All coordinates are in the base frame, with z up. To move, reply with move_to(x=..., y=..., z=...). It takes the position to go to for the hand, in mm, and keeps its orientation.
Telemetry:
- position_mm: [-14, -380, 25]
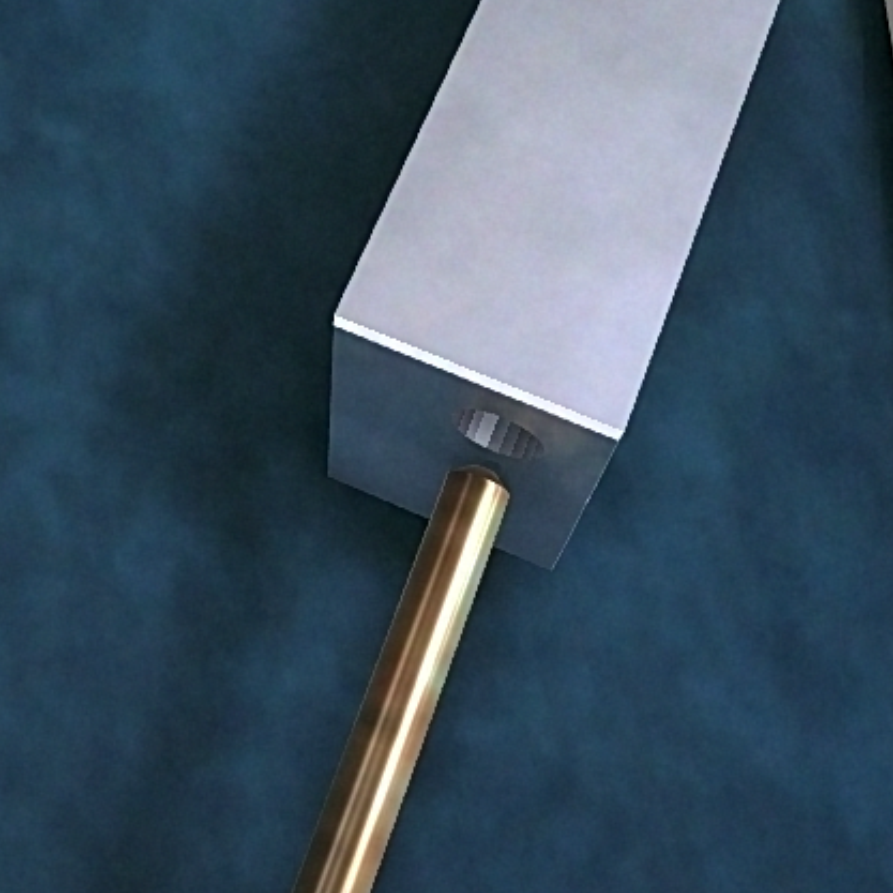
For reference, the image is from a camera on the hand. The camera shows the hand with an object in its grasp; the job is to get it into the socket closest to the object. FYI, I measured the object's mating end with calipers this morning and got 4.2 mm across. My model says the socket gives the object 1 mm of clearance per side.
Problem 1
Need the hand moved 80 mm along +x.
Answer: move_to(x=66, y=-380, z=25)
